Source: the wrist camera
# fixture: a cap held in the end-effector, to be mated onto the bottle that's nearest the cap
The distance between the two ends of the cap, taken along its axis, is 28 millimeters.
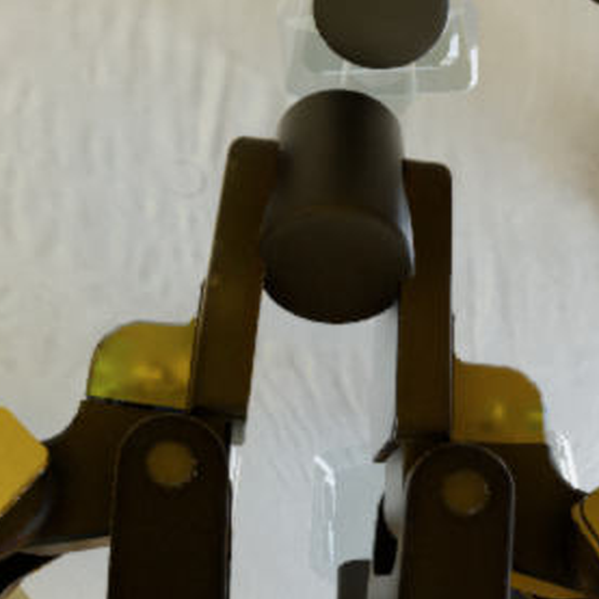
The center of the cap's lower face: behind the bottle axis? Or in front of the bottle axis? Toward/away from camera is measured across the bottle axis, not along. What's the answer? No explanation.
in front
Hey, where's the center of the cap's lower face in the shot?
(339, 146)
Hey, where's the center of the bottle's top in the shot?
(379, 89)
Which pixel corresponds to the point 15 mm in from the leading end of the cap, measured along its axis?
(336, 208)
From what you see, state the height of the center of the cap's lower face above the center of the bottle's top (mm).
18.4
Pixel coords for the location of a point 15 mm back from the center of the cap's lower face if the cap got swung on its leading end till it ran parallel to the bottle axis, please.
(335, 209)
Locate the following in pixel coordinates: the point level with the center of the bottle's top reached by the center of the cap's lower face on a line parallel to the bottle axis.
(343, 83)
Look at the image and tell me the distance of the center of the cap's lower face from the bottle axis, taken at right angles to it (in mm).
6.0
